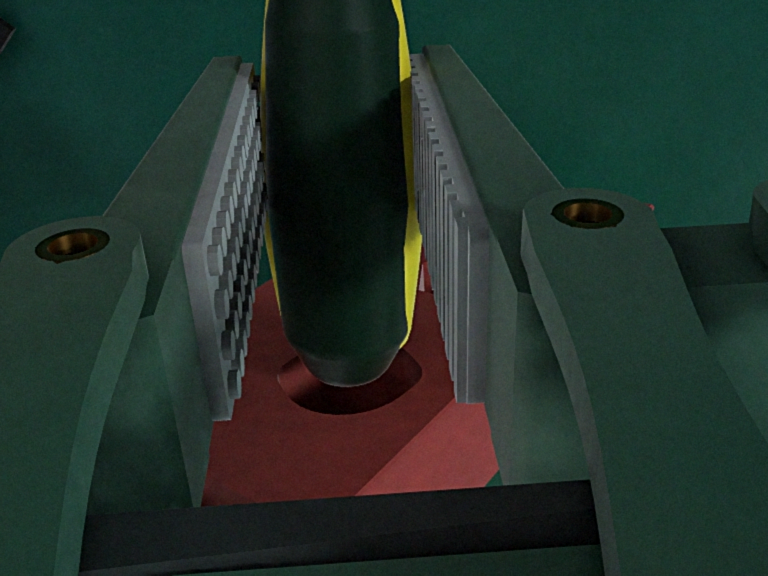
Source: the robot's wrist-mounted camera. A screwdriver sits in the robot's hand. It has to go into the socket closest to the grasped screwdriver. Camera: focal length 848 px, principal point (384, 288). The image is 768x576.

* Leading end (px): (348, 372)
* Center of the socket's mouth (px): (349, 373)
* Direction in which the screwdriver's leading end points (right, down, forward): [0.01, 0.90, 0.44]
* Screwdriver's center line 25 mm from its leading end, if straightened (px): (334, 252)
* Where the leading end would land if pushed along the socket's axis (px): (349, 383)

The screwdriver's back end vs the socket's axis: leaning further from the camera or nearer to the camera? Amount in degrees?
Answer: 2 deg further

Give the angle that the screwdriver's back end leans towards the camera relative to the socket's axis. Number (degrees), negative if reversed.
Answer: -2

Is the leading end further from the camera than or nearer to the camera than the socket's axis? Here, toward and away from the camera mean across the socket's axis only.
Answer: Nearer

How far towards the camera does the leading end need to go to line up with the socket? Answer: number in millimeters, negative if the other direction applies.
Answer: -3

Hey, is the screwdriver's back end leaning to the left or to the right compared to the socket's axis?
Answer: Right
